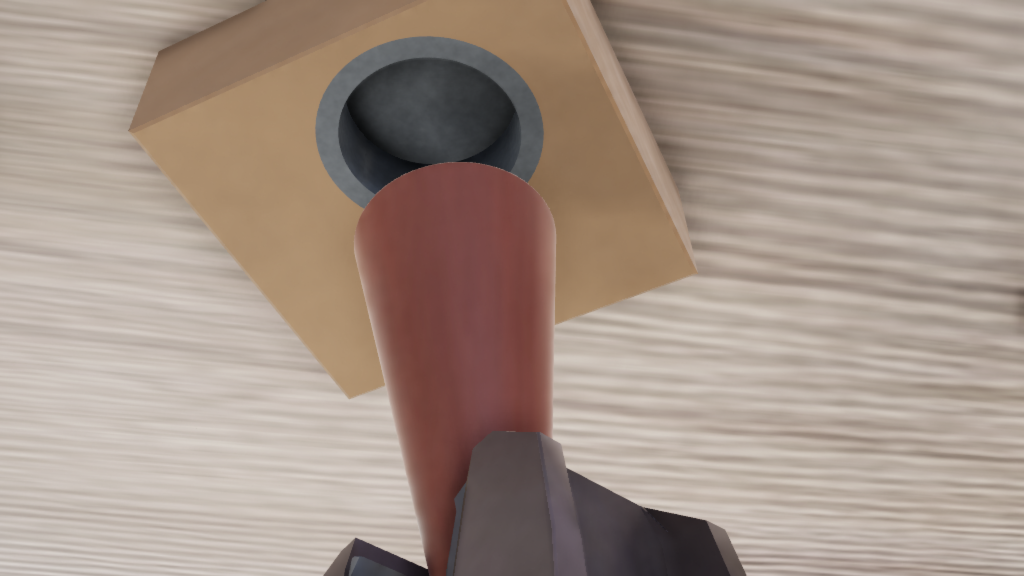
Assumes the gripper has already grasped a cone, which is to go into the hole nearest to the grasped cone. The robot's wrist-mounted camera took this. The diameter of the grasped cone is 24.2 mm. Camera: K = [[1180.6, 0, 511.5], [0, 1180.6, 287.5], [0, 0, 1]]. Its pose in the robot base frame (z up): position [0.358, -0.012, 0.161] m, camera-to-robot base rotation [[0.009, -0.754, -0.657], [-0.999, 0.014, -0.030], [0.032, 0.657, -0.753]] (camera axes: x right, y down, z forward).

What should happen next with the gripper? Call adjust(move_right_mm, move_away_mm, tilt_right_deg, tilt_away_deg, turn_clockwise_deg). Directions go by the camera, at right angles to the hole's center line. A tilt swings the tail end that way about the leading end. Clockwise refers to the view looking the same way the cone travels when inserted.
adjust(-3.6, 3.7, -4, -1, 0)
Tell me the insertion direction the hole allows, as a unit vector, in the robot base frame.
[0.00, 0.00, -1.00]
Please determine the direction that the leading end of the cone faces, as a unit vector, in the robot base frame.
[0.03, 0.06, -1.00]
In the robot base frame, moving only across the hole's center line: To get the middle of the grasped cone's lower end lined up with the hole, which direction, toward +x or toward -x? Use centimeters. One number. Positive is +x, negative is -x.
-0.35
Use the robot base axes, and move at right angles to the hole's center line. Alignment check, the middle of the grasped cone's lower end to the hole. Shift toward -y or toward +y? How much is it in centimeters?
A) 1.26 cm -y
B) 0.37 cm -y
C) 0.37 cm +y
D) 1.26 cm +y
C
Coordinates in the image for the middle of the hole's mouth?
x=430, y=137
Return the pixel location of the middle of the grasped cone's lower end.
x=455, y=241
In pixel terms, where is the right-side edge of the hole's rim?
x=521, y=140
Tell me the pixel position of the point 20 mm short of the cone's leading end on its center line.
x=466, y=361
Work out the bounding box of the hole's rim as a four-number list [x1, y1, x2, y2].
[338, 57, 521, 210]
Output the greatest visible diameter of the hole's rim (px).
183
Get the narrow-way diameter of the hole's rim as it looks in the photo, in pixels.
152
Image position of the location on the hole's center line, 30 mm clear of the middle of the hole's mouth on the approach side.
x=424, y=277
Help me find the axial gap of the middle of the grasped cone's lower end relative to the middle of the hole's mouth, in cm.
2.75
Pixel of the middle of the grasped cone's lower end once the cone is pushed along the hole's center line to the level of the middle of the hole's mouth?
x=456, y=116
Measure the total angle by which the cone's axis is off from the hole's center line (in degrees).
4
